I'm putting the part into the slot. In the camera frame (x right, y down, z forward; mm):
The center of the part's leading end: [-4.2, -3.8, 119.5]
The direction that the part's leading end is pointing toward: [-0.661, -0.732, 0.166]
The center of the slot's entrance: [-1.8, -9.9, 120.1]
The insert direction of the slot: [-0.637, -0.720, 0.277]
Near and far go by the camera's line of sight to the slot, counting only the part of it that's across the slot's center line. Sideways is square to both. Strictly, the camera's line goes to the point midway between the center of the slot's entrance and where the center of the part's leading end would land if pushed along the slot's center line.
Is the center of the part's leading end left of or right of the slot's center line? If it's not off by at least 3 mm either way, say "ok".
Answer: Left
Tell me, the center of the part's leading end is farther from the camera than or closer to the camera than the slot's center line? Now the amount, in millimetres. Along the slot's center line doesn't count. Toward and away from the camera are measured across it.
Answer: 0 mm
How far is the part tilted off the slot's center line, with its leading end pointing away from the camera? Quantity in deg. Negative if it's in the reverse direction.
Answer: -7
